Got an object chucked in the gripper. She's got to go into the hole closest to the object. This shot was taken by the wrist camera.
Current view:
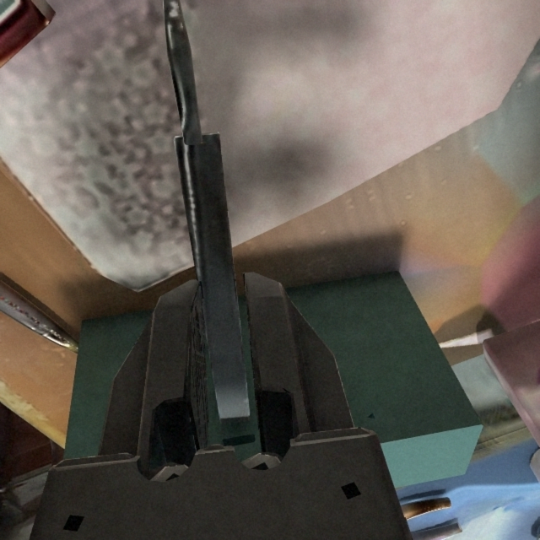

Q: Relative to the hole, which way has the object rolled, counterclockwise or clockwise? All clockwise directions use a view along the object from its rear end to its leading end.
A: clockwise
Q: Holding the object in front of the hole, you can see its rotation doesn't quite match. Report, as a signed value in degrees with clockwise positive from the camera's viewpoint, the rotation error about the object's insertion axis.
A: +5 degrees
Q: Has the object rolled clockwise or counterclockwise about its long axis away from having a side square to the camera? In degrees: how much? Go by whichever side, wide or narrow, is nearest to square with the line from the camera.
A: 5° clockwise
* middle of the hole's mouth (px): (238, 440)
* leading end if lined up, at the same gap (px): (237, 438)
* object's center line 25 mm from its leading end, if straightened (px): (227, 371)
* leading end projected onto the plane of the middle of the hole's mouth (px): (235, 422)
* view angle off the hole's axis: 32°
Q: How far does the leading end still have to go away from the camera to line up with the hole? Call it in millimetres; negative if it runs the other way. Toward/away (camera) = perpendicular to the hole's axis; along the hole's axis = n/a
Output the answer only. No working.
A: -7
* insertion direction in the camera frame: [0.05, 0.75, 0.66]
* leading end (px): (235, 420)
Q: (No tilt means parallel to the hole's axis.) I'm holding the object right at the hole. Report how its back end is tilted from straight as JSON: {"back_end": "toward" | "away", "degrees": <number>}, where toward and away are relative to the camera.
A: {"back_end": "away", "degrees": 4}
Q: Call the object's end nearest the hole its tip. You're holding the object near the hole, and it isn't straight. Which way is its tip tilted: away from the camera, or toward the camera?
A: toward
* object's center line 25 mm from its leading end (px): (228, 367)
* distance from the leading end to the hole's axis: 7 mm
